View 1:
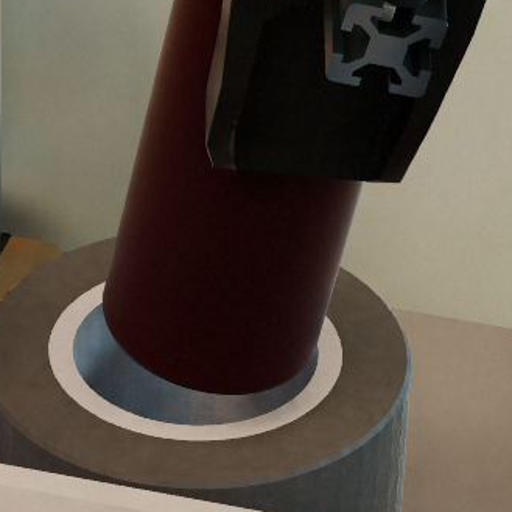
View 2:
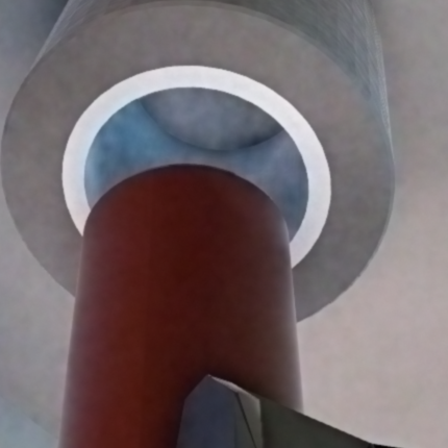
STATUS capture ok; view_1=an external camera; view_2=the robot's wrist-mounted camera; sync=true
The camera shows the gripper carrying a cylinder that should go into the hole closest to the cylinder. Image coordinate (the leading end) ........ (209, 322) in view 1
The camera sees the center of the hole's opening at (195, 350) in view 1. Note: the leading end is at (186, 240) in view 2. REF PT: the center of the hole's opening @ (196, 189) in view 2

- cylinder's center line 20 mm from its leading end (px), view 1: (241, 198)
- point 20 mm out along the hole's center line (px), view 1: (199, 217)
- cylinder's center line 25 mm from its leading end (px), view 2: (184, 389)
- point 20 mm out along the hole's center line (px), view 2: (178, 274)
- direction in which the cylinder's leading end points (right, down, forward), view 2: [-0.04, -0.65, 0.76]
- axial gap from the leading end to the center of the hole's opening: 6.9 mm
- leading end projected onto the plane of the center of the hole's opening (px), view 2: (192, 212)
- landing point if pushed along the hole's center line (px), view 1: (207, 367)
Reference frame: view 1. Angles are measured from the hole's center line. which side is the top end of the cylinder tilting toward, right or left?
right
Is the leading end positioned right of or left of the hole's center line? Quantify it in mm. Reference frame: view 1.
right, 1.5 mm
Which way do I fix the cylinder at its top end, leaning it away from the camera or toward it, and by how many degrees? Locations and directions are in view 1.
Away from the camera, 4.8°
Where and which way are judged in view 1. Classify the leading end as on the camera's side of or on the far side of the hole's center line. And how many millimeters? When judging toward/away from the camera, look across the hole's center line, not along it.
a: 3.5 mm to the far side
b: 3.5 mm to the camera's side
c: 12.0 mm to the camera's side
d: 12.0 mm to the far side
b
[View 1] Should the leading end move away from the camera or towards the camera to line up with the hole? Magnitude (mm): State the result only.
away, 3.5 mm
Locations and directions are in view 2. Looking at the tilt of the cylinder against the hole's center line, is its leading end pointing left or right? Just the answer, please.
left
